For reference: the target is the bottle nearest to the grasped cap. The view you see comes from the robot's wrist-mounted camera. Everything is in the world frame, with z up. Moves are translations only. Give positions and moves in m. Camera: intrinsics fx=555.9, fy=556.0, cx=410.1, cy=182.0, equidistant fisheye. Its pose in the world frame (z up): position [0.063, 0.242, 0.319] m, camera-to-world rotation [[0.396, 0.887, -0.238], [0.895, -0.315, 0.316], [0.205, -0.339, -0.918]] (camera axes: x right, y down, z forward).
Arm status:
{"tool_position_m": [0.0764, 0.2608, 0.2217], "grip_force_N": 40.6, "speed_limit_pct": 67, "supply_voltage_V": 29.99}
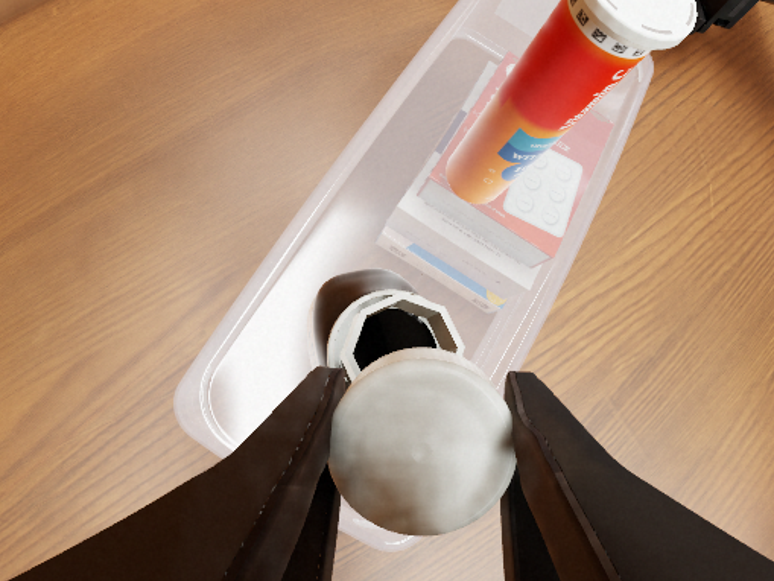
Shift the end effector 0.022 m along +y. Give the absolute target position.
[0.0764, 0.2828, 0.2217]
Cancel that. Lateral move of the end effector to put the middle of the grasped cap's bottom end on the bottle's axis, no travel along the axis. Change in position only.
[-0.0136, 0.0058, 0.0000]
